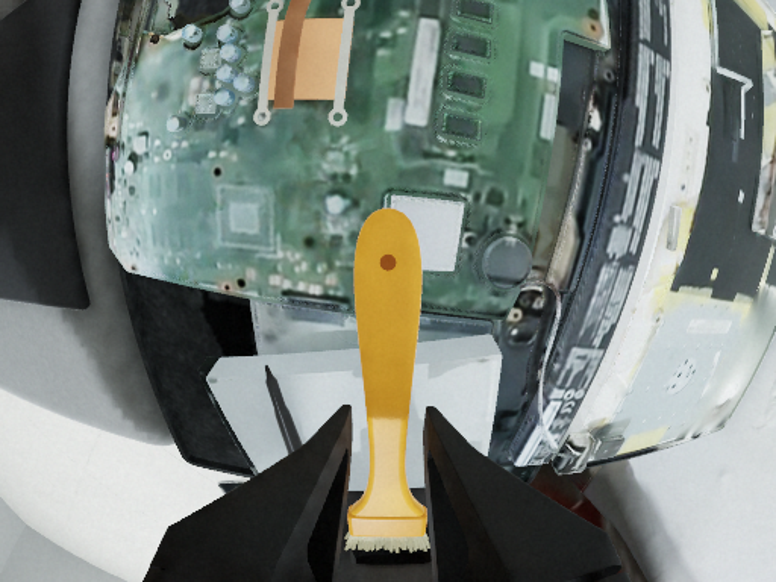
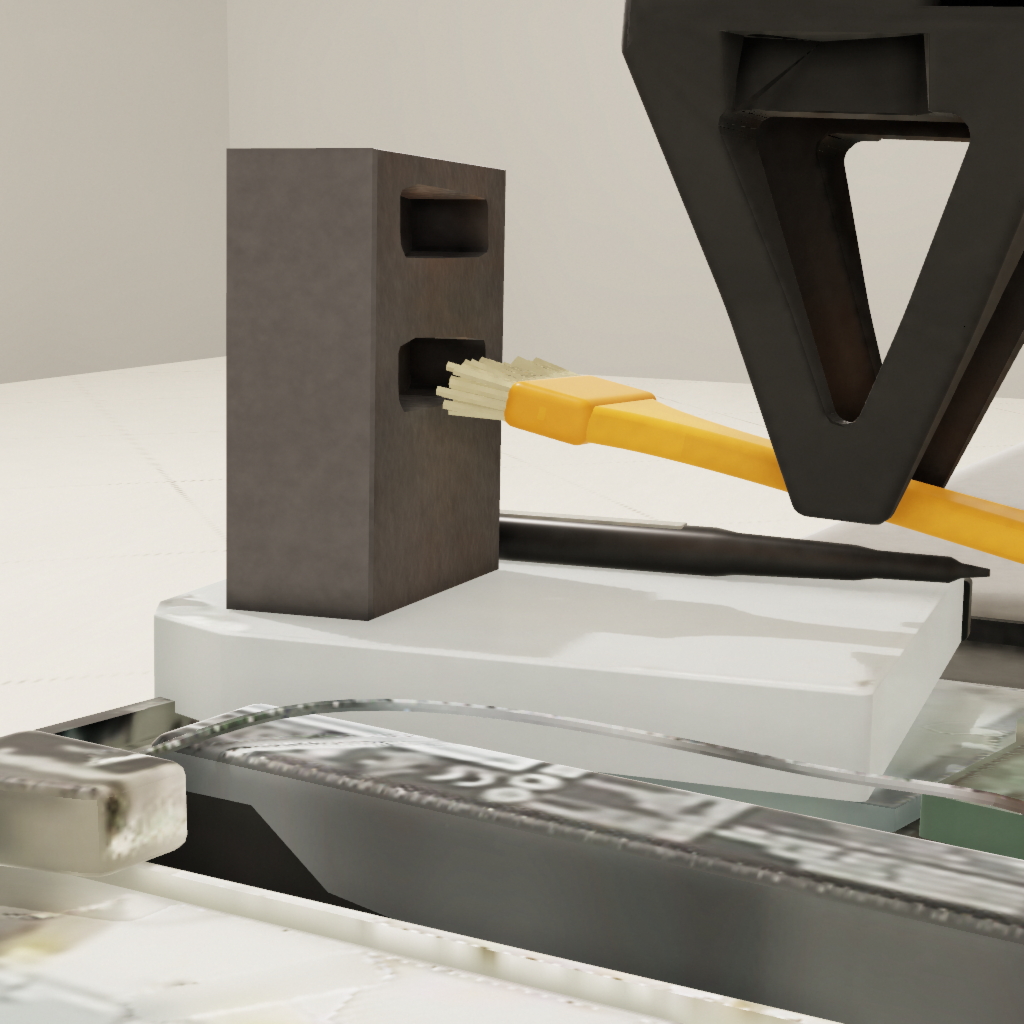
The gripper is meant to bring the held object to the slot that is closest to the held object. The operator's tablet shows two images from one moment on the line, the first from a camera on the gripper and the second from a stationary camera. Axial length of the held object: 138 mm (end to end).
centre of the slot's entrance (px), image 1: (393, 554)
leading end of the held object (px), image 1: (387, 546)
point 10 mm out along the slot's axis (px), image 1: (392, 546)
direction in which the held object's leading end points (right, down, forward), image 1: [0.00, 0.98, 0.20]
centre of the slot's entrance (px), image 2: (444, 370)
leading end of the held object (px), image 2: (485, 380)
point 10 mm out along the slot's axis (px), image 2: (499, 372)
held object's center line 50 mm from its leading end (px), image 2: (756, 458)
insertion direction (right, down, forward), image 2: [-0.94, -0.06, 0.33]
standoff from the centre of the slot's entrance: 6.6 mm
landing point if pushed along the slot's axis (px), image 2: (449, 379)
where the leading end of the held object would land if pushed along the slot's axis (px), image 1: (388, 551)
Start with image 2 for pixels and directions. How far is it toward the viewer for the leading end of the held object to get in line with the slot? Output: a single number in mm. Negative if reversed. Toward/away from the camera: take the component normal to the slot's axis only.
2.4
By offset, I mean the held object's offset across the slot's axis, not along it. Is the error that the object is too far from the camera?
Yes
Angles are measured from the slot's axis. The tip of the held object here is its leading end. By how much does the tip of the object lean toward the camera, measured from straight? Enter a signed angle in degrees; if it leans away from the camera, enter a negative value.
-5°
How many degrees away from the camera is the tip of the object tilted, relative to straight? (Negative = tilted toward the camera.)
5°
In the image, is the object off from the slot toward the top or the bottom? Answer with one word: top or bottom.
bottom
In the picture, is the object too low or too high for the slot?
It's too low in the picture.
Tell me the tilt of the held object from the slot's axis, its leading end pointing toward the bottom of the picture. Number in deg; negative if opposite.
-12
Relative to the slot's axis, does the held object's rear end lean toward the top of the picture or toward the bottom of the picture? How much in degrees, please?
down, 12°
